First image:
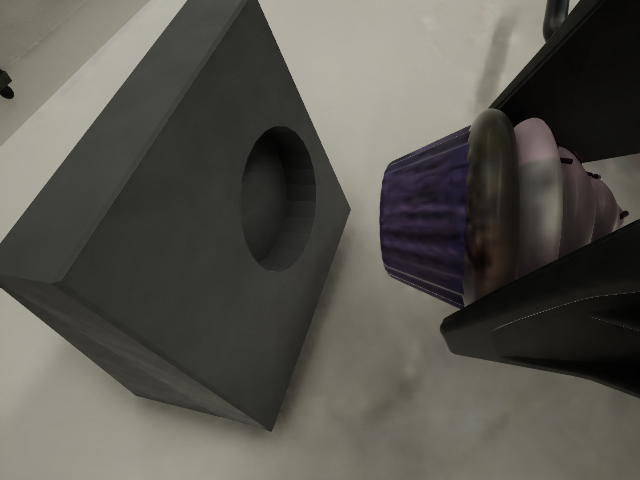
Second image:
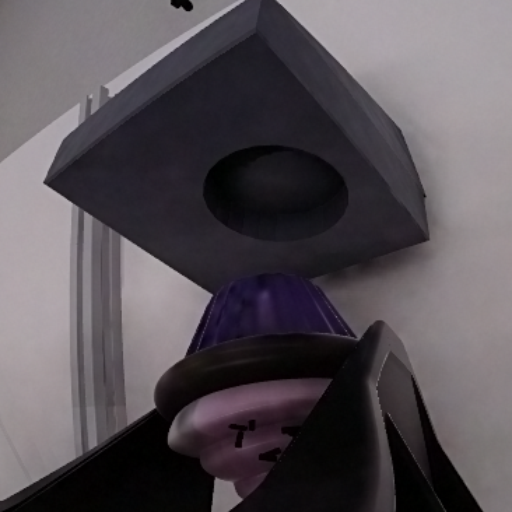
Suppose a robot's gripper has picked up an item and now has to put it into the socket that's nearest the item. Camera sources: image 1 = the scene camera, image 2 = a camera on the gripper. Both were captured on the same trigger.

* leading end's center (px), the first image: x=387, y=219
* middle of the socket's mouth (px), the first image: x=283, y=200
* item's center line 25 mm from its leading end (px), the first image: x=490, y=219
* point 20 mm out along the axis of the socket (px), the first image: x=347, y=203
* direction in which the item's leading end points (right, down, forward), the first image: [-0.96, -0.01, 0.29]
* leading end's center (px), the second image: x=265, y=301
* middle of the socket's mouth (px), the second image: x=275, y=198
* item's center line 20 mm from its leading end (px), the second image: x=274, y=375
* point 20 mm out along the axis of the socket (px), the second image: x=270, y=256
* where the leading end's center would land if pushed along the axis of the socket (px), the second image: x=273, y=207
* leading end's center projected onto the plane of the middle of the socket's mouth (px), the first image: x=283, y=213

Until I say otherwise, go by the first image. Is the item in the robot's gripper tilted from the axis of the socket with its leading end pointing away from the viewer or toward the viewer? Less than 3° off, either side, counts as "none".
toward

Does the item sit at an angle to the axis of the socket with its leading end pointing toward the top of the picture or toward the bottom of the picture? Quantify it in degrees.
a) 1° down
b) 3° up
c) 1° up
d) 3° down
d
